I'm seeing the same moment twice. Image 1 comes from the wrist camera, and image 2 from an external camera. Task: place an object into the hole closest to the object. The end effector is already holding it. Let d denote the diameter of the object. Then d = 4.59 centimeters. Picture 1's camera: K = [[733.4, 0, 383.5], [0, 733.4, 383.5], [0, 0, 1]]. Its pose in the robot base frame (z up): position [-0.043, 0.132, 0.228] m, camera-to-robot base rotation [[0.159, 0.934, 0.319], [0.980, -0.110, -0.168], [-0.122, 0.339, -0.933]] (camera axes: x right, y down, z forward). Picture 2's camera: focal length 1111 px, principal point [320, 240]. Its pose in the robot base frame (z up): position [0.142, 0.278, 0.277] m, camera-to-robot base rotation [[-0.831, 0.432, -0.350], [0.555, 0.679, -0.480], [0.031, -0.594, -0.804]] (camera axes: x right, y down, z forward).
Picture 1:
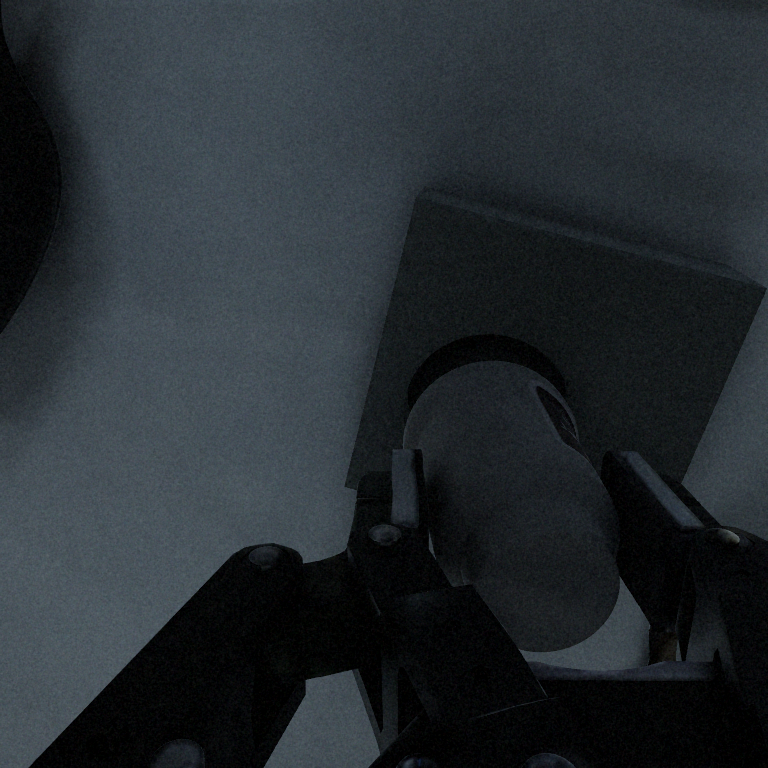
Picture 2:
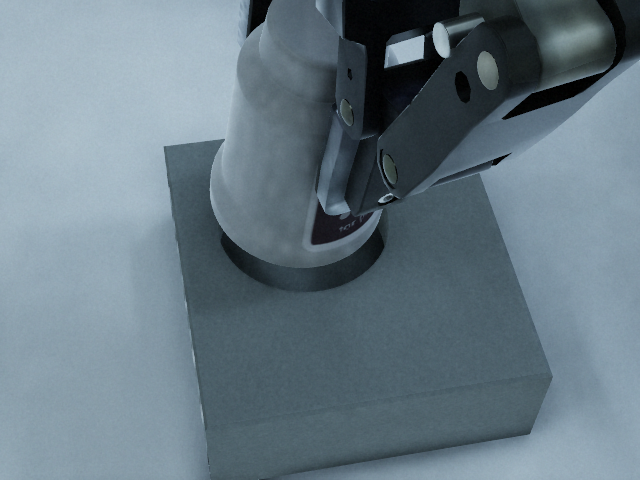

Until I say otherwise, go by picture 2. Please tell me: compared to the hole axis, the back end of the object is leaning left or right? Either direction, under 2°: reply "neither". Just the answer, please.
right
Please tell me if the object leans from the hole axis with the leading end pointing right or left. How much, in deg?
left, 5°
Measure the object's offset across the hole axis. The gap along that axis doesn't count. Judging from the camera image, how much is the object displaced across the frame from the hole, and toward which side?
2.1 mm toward the left
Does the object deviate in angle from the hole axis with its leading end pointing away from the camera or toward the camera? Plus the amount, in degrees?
away, 5°
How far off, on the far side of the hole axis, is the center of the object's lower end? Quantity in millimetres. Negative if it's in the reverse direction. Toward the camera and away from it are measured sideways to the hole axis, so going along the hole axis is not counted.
-1.4
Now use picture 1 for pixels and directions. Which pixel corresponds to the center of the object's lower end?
[487, 441]
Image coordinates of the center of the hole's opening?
[486, 414]
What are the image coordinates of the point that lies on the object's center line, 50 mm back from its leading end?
[521, 534]
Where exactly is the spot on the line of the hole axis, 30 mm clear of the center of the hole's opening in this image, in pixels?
[487, 460]
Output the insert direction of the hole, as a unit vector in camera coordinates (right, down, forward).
[0.12, -0.34, 0.93]
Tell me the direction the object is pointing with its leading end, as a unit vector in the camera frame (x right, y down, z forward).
[0.00, -0.30, 0.95]
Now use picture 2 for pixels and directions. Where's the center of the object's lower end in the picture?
[296, 195]
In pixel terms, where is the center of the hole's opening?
[303, 221]
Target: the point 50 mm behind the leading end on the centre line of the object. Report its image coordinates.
[318, 76]
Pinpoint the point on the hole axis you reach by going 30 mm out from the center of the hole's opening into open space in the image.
[305, 149]
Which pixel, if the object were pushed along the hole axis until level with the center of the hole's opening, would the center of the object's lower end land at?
[295, 225]
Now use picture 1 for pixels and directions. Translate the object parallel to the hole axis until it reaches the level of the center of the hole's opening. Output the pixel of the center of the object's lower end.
[487, 422]
